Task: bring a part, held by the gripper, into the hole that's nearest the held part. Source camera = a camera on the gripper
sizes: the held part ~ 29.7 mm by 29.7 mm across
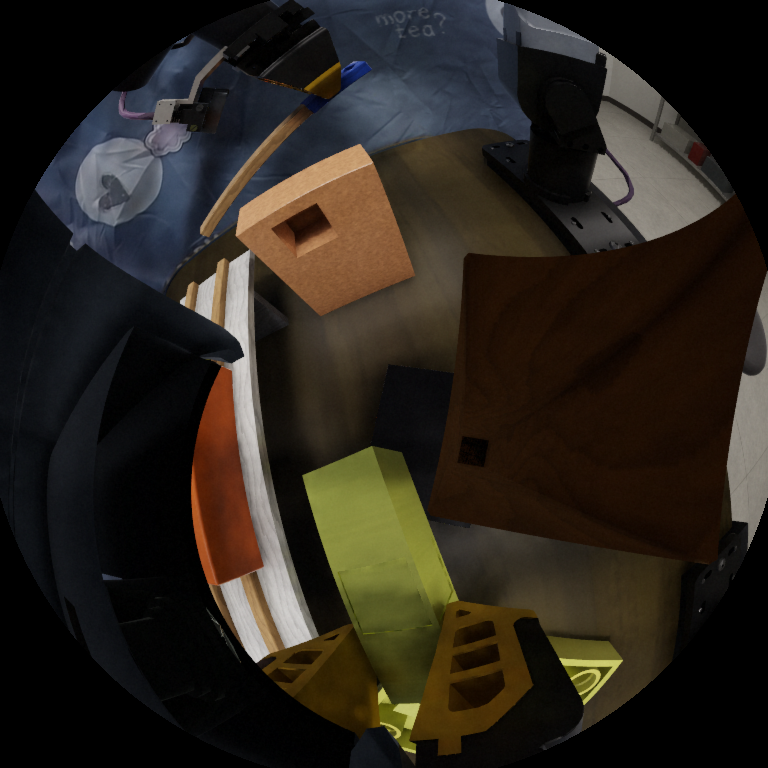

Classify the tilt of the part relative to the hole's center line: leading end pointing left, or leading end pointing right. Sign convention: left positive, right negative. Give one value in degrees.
3
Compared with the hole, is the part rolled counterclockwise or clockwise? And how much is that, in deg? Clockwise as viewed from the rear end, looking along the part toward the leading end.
counterclockwise, 4 deg
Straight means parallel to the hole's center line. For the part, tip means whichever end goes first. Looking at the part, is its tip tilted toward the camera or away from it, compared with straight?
away
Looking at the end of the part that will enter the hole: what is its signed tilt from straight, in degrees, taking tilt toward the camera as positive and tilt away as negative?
-7°
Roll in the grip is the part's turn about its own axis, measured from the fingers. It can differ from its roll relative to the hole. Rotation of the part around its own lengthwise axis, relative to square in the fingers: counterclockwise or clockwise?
counterclockwise
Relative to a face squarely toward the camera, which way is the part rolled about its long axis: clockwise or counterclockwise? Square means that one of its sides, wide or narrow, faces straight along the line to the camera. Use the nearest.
counterclockwise
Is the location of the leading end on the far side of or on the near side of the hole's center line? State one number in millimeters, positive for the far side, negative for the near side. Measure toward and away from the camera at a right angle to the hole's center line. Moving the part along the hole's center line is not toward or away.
0.2
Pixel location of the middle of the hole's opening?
[305, 232]
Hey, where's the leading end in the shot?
[355, 463]
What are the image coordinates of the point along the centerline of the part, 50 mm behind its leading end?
[398, 585]
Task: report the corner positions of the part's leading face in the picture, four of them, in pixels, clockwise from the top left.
[302, 475], [372, 445], [401, 452], [343, 476]
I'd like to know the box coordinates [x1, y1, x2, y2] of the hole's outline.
[270, 203, 338, 258]
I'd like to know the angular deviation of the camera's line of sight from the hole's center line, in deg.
36 deg
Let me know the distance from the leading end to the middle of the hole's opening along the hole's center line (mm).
137.0 mm
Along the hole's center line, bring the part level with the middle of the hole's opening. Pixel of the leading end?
[306, 232]
